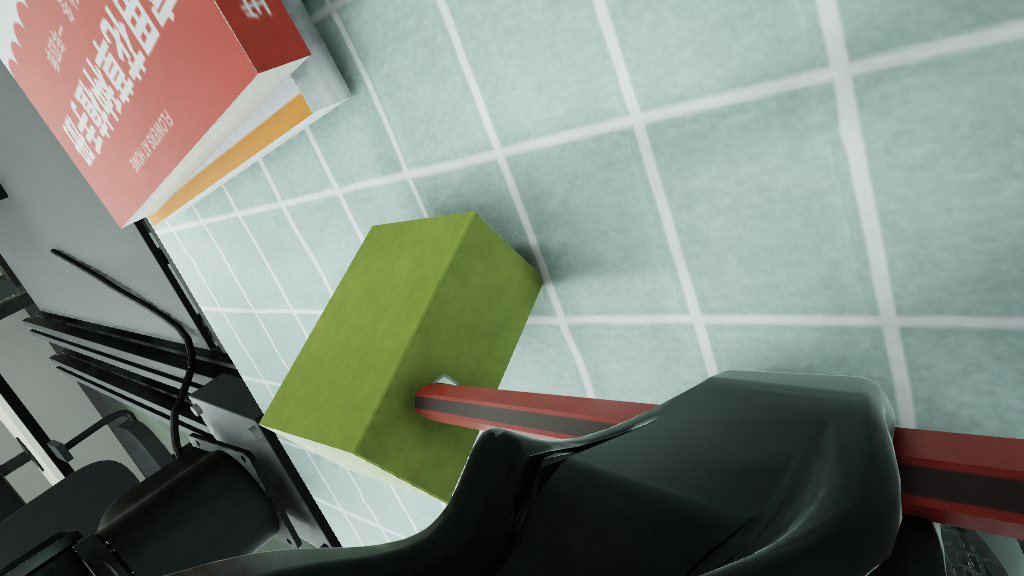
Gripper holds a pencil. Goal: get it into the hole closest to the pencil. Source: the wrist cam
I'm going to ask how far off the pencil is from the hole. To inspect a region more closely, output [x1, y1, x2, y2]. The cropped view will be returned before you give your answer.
[340, 290, 570, 520]
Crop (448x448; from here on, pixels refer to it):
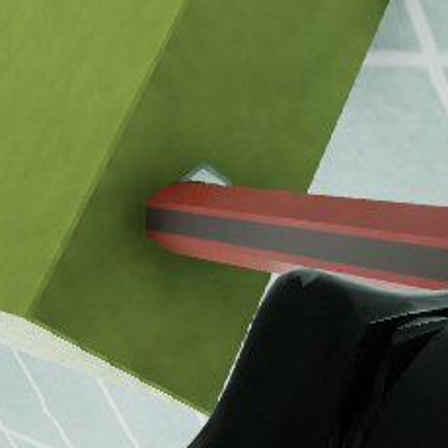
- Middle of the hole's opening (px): [201, 205]
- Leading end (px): [174, 216]
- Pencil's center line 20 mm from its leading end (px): [262, 229]
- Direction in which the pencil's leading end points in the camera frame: [-0.54, 0.08, 0.84]
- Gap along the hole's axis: 3.5 mm
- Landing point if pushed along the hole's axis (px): [155, 213]
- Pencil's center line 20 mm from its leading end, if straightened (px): [296, 238]
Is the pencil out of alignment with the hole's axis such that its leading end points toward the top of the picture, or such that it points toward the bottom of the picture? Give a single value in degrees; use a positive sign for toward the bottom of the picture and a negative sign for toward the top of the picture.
1
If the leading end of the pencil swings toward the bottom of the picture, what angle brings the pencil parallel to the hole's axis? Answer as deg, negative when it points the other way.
-1
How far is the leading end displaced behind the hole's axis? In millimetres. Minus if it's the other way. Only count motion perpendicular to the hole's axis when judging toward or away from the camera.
-6.5
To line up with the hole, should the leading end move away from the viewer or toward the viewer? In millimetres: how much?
6.5 mm away
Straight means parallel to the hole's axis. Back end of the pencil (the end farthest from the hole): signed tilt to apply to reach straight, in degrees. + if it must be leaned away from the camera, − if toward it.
12°
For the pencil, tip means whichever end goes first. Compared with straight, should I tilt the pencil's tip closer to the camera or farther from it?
Closer to the camera.
